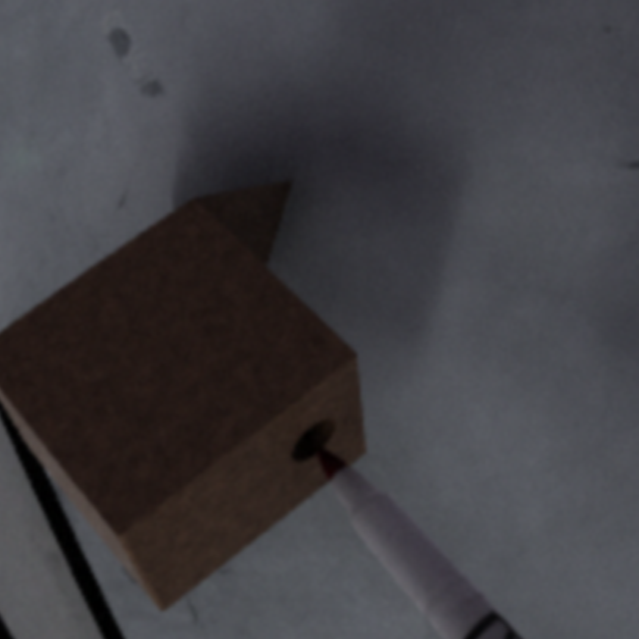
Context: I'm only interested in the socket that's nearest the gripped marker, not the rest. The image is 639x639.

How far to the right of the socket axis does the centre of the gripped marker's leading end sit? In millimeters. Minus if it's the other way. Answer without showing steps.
-0.5
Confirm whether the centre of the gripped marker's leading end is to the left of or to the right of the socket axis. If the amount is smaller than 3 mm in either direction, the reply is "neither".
neither
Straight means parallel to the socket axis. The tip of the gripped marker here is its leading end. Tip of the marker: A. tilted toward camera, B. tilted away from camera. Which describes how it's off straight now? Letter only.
B
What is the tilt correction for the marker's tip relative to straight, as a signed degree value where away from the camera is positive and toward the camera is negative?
-5°
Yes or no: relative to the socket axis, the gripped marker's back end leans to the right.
no
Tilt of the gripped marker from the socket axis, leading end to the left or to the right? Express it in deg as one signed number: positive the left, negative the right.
-3
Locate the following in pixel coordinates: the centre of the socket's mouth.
x=313, y=440
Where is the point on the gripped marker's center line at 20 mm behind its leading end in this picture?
x=391, y=533
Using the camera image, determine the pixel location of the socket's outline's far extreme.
x=321, y=449
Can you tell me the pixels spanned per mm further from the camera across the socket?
2.4
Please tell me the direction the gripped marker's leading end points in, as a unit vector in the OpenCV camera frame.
[-0.60, -0.67, 0.45]
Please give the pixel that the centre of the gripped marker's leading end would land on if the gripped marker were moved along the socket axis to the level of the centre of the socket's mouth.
x=312, y=443
